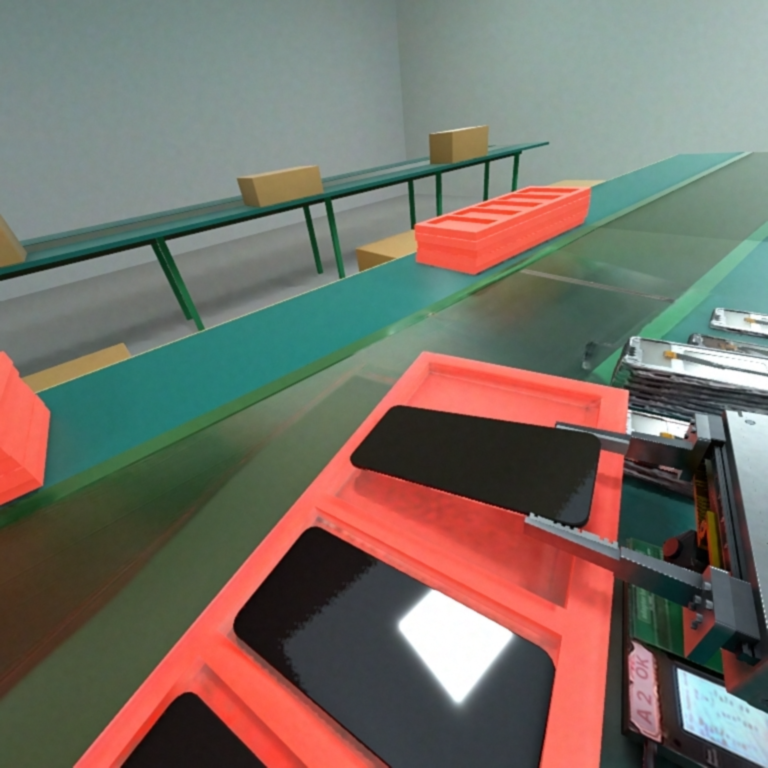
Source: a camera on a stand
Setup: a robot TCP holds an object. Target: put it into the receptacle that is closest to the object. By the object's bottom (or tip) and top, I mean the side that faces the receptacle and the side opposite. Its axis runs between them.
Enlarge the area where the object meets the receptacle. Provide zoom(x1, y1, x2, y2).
zoom(300, 300, 730, 730)
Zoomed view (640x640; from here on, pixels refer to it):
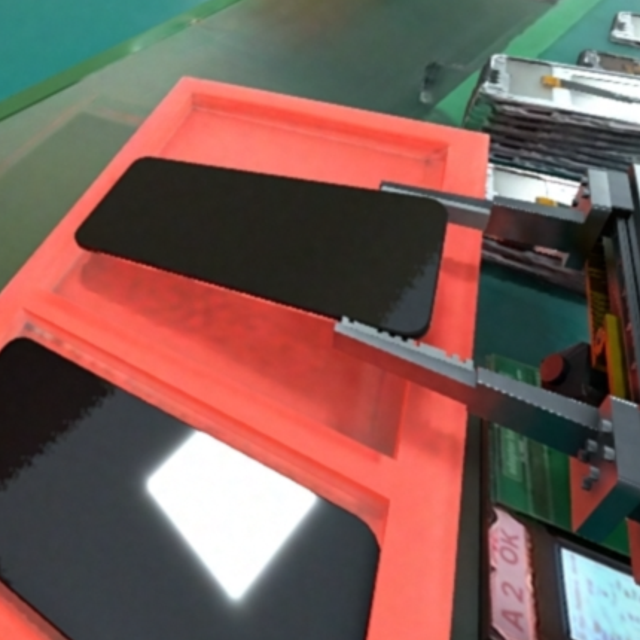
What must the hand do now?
Swing the object's top 9° right and 3° to the near side, pivoting on its bottom. Move the object 10 mm left and 16 mm to the near side. Then push it straight in.
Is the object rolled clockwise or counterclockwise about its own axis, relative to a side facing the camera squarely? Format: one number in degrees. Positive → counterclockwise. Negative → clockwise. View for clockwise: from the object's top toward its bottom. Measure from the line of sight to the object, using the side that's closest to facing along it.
-29
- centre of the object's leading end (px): x=244, y=230
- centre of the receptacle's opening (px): x=223, y=281
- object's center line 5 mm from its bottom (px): x=242, y=223
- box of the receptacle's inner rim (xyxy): [33, 178, 431, 461]
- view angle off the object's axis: 46°
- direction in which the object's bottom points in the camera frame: [0.25, 0.83, 0.50]
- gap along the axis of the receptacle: 20 mm
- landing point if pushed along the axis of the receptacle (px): x=243, y=257
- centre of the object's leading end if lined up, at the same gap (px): x=223, y=254
